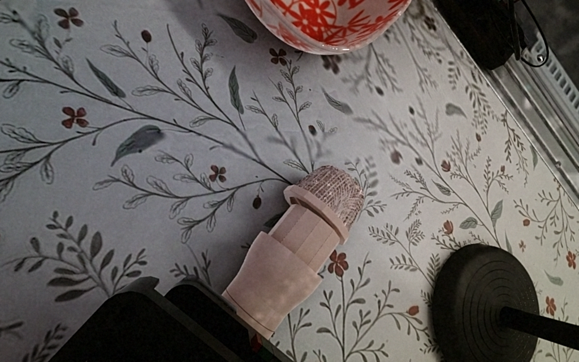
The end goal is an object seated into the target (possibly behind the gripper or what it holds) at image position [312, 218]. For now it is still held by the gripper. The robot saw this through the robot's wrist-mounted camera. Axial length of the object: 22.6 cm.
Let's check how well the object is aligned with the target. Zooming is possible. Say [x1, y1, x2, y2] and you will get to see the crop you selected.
[200, 172, 390, 362]
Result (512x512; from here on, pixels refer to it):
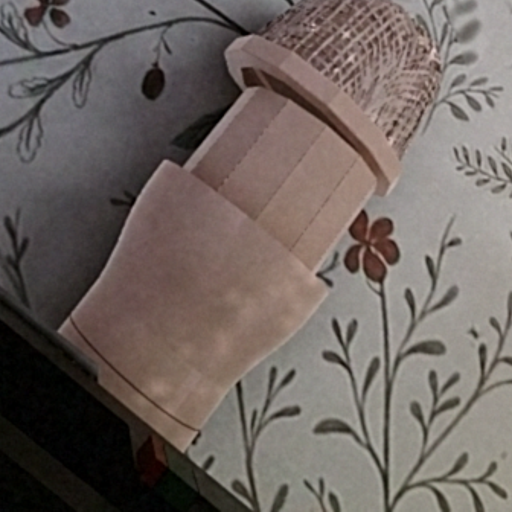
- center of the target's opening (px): (302, 124)
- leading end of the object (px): (310, 138)
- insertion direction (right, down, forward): [0.67, -0.69, 0.28]
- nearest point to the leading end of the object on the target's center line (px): (295, 132)
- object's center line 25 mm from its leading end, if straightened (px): (237, 221)
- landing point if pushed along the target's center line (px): (317, 130)

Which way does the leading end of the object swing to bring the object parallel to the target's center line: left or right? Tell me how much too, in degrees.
4° right

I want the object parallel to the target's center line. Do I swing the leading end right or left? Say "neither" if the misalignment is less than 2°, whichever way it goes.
right

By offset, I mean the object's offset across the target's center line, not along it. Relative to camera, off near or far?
Near

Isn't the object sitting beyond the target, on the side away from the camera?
No

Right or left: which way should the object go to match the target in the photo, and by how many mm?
Left, 3.4 mm

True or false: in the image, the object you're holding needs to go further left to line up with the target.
True

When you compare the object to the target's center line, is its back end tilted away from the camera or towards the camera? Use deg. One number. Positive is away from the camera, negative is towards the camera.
0
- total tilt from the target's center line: 4°
